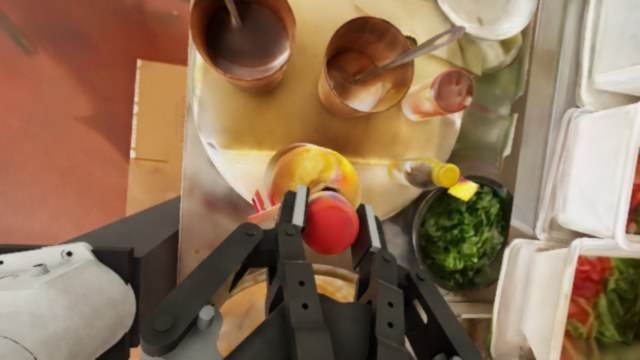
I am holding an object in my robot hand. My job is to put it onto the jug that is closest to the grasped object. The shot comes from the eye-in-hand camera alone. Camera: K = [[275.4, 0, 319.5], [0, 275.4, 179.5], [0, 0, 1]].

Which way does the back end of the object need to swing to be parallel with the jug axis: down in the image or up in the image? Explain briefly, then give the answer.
Leading end at (325, 216)
20 mm back along its center line: (330, 227)
If it were straight, that would be at (331, 223)
The difference has a component of 4.0 px down in the image
At about 1.66 px/mm, that's 4.0 / 1.66 = 2.4 mm
Its back end leans asin(2.4 / 20) = 7° that way, so its leading end points up in the image
Answer: up

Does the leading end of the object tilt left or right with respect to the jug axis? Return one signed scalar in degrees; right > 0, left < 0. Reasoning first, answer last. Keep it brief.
Leading end at (325, 216)
20 mm back along its center line: (330, 227)
If it were straight, that would be at (331, 223)
The difference has a component of 1.2 px left
At about 1.66 px/mm, that's 1.2 / 1.66 = 0.7 mm
Its back end leans asin(0.7 / 20) = 2° that way, so its leading end points right
Answer: +2
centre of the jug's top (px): (329, 203)
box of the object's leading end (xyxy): [298, 190, 351, 241]
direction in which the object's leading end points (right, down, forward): [-0.13, -0.20, 0.97]
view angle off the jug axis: 15°

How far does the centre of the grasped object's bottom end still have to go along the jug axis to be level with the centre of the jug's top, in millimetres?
Hard to tell from nearly end-on: about 28 to 51 mm. A look from the side would settle it.
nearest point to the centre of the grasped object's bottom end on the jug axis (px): (339, 212)
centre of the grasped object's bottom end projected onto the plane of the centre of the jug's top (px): (316, 207)
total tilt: 7°
